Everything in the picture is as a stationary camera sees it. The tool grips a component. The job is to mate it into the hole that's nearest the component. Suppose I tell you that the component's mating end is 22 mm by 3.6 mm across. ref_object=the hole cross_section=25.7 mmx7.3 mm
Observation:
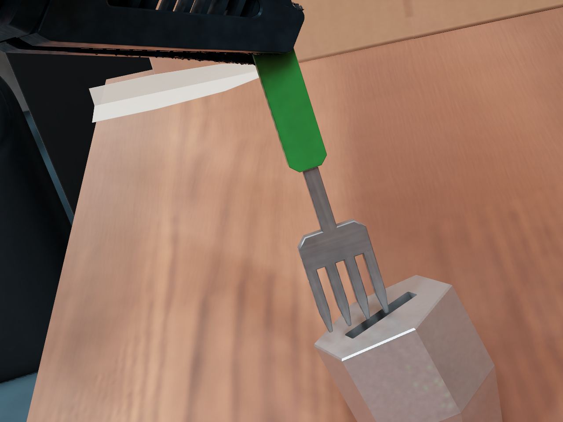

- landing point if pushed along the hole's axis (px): (362, 328)
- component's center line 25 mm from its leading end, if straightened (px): (321, 254)
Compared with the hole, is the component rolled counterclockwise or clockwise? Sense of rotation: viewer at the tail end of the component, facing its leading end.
clockwise
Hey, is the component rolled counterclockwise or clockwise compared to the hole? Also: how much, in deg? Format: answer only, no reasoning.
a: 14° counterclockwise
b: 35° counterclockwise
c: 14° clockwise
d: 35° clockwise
c
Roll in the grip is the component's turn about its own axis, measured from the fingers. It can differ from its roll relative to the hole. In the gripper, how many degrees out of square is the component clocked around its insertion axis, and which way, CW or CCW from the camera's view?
20° CW
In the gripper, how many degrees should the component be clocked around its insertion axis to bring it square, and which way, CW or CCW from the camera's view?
20° CCW
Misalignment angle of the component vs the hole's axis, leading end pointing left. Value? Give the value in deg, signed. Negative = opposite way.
11
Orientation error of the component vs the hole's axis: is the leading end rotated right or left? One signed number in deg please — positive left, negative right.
11
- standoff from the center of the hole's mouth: 3 mm
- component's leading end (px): (358, 321)
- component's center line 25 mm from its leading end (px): (335, 248)
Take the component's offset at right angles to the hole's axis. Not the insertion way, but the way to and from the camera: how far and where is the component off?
3 mm too close to the camera
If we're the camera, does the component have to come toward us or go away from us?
away from us
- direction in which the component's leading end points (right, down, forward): [0.30, 0.92, 0.24]
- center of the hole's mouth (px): (380, 314)
